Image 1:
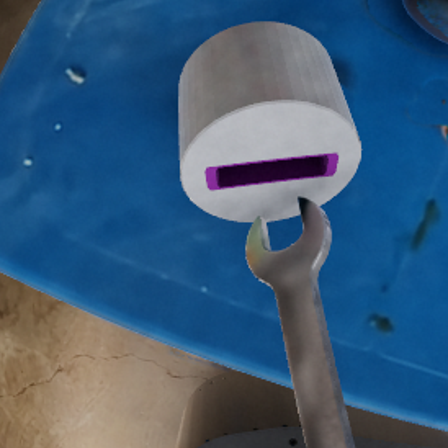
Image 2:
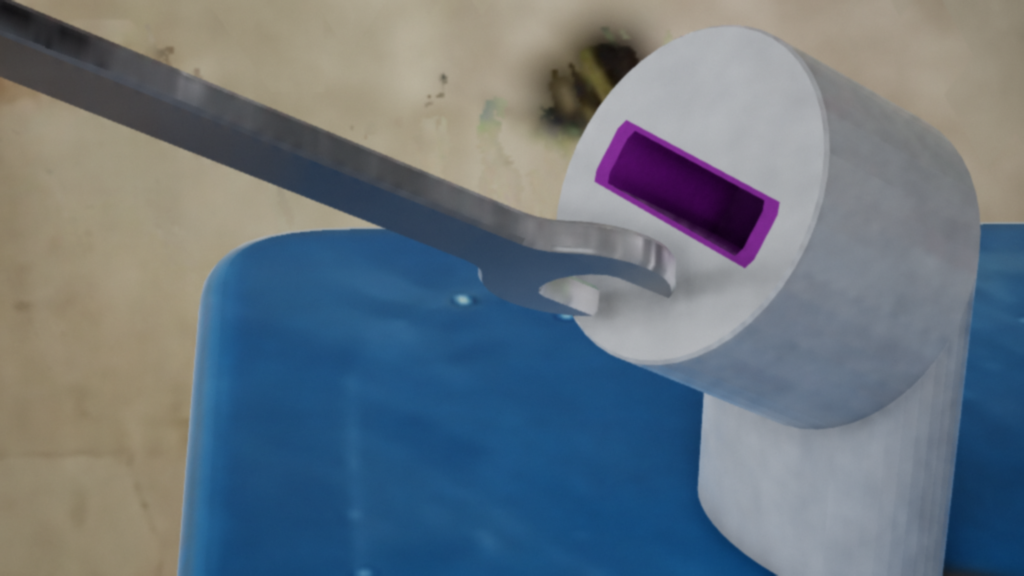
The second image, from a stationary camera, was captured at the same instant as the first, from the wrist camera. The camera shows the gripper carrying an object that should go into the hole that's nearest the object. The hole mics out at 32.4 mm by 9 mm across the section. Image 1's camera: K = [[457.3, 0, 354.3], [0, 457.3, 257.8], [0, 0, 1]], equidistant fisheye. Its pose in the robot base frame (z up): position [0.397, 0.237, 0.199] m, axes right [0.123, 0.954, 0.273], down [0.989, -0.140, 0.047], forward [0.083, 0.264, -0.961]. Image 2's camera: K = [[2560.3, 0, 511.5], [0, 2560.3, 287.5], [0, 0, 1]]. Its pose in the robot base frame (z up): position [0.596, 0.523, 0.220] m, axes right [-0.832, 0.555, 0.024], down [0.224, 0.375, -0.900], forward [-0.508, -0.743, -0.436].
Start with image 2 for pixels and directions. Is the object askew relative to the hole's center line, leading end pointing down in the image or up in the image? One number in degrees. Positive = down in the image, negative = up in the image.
-1

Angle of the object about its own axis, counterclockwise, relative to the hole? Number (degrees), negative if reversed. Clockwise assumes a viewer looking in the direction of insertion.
33

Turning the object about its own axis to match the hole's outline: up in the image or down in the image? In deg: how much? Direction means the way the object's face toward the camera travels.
Down, 33°

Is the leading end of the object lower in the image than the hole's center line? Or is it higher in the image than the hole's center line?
Lower

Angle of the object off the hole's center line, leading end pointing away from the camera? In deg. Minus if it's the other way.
-1
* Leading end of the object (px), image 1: (280, 208)
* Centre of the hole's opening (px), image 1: (272, 171)
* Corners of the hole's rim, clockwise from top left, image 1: (214, 168), (329, 155), (325, 175), (217, 188)
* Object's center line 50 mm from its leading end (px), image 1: (311, 362)
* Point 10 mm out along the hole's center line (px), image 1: (278, 199)
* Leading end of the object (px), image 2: (634, 292)
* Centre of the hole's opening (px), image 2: (683, 191)
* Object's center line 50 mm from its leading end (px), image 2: (381, 190)
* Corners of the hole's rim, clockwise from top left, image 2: (632, 129), (767, 202), (738, 257), (605, 181)
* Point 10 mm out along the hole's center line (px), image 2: (638, 169)
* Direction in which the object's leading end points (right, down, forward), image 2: [0.71, 0.27, 0.65]
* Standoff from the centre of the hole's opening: 1.7 mm
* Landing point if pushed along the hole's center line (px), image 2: (642, 296)
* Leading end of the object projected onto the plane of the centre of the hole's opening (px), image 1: (280, 203)
